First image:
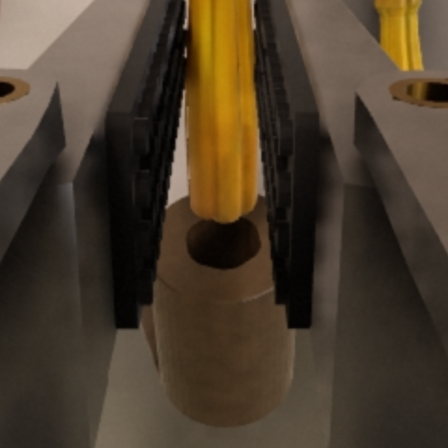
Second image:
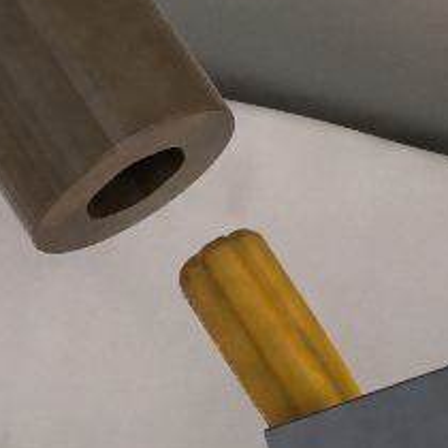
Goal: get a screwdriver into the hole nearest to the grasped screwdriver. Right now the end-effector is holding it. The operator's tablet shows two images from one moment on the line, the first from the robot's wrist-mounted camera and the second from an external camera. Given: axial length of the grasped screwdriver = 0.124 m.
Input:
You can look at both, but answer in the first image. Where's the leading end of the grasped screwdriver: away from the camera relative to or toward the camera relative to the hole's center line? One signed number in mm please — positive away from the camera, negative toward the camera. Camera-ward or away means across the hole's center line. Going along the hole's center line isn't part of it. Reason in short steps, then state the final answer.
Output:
The first image: leading end at (222, 205), hole at (223, 240)
The second image: leading end at (212, 249), hole at (136, 183)
Let g be the gap along the axis, d the offset away from the first image's camera, and s the offset to the right in the first image
s ≈ 0.1 mm
In the first image it looks 6.5 mm out along the axis: 0.68 g + 0.73 d = 6.5
In the second image it looks 3.4 mm across the axis (right is positive): -0.96 d - 0.28 s = 3.4
Solving: g = 13.4 mm, d = -3.6 mm
=> -3.6
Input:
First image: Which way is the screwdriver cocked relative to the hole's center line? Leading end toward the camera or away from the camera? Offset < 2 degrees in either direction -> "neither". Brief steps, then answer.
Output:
If it were straight, the screwdriver would be seen about 45° from end-on
It's seen about 46° from end-on
Its back end leans 46 - 45 = 1° away from the camera, so its leading end points toward the camera
=> neither
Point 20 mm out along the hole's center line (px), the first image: (221, 166)
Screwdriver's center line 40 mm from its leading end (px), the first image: (219, 20)
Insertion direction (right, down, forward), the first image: [0.01, 0.78, 0.62]
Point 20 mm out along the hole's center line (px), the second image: (219, 308)
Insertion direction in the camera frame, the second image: [-0.54, -0.79, 0.29]
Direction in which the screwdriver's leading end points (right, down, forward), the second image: [-0.53, -0.80, 0.29]
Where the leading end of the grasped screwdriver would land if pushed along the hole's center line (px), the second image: (156, 166)
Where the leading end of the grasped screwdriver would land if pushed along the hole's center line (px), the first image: (223, 253)
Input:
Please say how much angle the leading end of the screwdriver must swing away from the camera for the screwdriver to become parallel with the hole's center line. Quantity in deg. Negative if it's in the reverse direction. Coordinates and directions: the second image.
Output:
0
